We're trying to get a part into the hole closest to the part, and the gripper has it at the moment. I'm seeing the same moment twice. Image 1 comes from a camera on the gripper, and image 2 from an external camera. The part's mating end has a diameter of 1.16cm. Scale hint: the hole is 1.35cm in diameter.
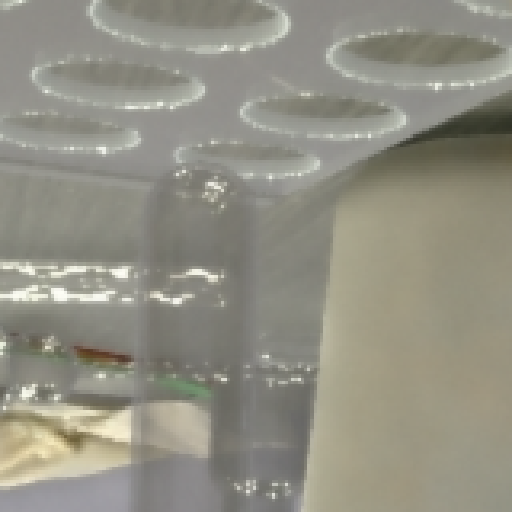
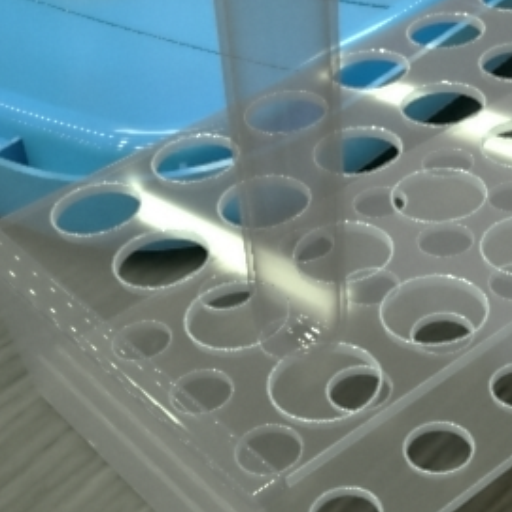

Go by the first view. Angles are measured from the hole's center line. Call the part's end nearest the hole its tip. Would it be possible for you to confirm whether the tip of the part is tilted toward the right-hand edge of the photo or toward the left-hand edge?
It is tilted toward the left-hand edge.
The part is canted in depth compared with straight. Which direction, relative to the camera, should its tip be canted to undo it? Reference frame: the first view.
Toward the camera
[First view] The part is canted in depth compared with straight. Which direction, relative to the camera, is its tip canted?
Away from the camera
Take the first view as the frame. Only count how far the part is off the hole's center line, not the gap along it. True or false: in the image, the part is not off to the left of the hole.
False
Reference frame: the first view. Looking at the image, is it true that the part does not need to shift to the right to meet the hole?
No
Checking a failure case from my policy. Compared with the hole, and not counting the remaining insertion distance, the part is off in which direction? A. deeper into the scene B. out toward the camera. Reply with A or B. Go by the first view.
B
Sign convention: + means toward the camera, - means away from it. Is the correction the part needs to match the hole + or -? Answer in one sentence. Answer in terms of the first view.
The correction is -.
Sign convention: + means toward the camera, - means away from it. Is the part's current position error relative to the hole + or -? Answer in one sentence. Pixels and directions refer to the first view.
The error is +.
